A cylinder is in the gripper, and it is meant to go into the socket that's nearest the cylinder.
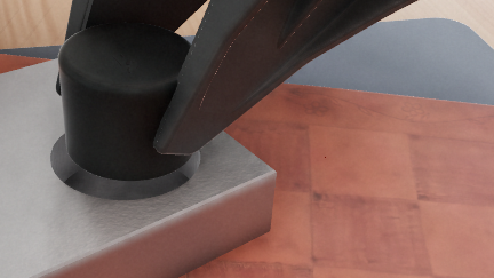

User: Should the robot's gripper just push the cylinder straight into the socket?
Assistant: Yes. It's lined up and straight, so push it straight in.
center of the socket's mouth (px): (126, 154)
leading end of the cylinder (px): (131, 143)
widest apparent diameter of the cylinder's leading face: 129 px
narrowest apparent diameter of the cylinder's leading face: 72 px
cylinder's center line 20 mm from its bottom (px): (130, 68)
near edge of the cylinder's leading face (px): (133, 182)
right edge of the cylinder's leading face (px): (195, 143)
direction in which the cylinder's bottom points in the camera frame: [-0.14, 0.78, 0.61]
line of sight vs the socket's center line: 54°
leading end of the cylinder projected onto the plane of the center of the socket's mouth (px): (132, 150)
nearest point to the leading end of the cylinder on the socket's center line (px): (126, 147)
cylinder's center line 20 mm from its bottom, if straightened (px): (130, 68)
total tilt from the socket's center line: 0°
